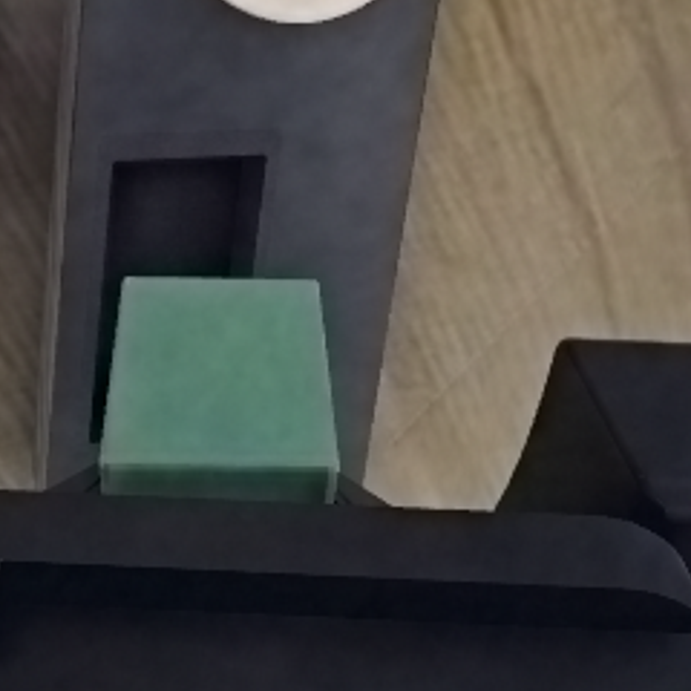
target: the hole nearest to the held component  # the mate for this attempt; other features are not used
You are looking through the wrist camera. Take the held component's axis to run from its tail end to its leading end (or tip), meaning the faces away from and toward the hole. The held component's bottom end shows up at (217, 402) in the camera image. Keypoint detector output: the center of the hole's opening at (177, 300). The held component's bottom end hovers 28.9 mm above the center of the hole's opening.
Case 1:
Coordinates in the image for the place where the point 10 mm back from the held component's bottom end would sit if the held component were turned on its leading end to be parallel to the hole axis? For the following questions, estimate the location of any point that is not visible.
(234, 450)
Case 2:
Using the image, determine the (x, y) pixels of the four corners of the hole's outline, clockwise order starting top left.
(112, 160), (267, 154), (234, 423), (88, 444)
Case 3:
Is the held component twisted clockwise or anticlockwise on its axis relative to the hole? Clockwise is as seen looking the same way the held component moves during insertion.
Anticlockwise
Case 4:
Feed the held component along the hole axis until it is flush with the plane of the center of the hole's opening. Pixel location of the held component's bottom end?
(177, 293)
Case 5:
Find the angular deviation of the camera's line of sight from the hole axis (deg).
39
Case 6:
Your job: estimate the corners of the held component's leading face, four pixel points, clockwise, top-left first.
(122, 272), (318, 276), (295, 509), (132, 507)
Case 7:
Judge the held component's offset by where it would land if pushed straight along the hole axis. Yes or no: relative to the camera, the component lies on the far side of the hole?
No
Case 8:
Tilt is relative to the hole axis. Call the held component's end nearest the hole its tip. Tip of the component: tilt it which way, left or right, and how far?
19° to the left
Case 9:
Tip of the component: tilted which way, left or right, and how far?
19° to the right
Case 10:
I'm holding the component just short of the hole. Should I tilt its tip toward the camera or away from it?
Away from the camera.
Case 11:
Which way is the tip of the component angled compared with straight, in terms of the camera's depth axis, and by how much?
Toward the camera, 9°
